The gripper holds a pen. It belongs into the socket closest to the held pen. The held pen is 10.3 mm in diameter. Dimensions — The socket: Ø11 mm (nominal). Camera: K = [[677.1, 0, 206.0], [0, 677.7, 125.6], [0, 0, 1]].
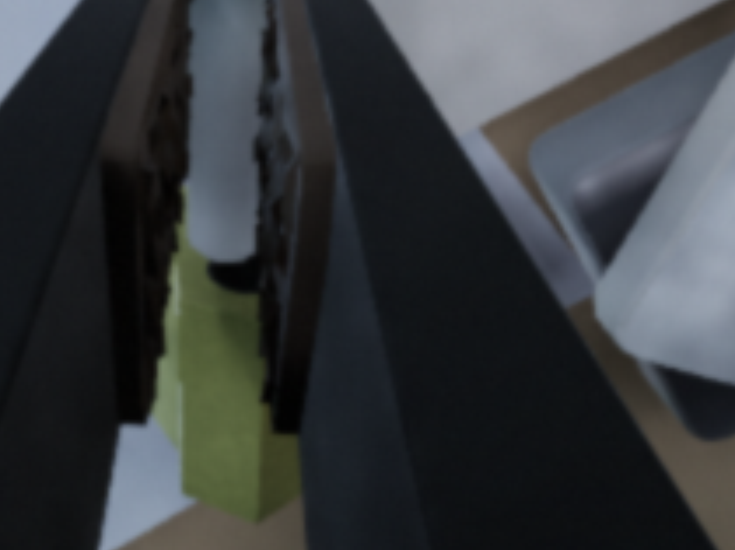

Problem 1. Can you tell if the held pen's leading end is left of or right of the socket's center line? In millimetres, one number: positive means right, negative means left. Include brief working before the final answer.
Leading end at (226, 249), socket at (250, 268)
Gap along the axis ≈ 2.8 mm
Pushed straight in, it lands at (225, 267)
Its miss has a component of 24.5 px left
Scale that way ≈ 7.46 px/mm
Offset = 24.5 / 7.46 = 3.3 mm
Final answer: -3.3
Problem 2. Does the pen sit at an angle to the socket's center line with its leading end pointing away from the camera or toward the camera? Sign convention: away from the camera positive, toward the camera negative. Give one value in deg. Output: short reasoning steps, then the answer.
If it were straight, the pen would be seen about 58° from end-on
It's seen about 56° from end-on
Its back end leans 58 - 56 = 2° toward the camera, so its leading end points away from the camera
Final answer: +2
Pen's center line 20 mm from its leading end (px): (229, 109)
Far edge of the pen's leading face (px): (227, 230)
